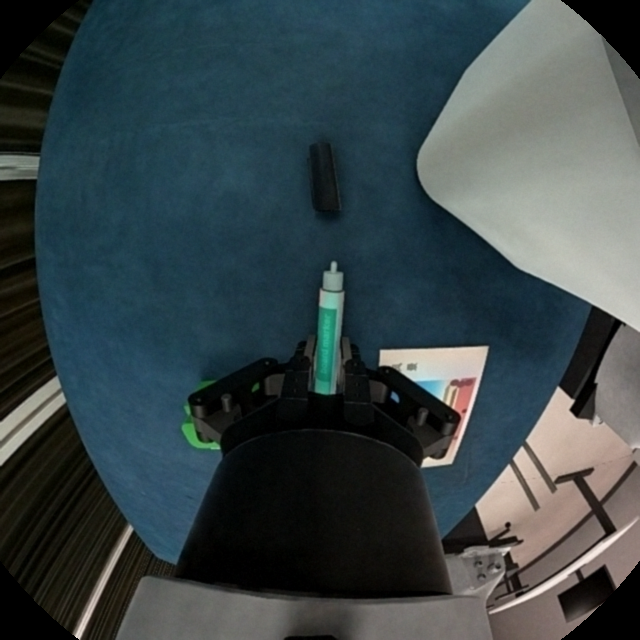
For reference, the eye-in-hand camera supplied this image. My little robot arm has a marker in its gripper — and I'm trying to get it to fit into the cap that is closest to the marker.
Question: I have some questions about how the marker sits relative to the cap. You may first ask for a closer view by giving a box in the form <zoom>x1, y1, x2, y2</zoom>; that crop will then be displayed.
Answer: <zoom>240, 180, 420, 360</zoom>
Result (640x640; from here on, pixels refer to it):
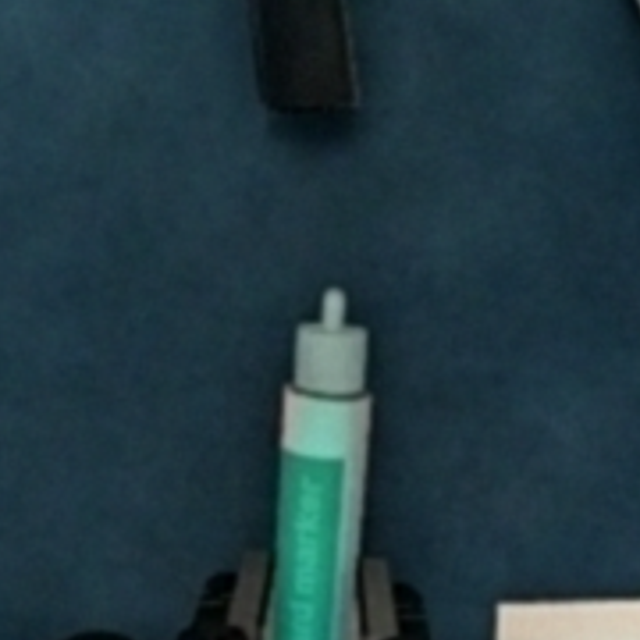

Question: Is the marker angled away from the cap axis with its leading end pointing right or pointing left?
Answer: right

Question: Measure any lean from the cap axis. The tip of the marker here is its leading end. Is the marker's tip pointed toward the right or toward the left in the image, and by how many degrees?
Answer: Toward the right, 9.7°

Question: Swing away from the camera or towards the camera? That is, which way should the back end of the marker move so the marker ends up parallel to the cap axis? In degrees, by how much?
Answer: away, 1.5 degrees
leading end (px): (334, 289)
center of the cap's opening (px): (312, 109)
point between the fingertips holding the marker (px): (312, 611)
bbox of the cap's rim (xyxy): [273, 105, 352, 114]
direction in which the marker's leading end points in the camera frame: [0.05, -0.94, -0.33]
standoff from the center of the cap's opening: 33.1 mm
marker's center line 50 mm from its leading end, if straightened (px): (360, 541)
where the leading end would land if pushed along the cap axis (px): (314, 109)
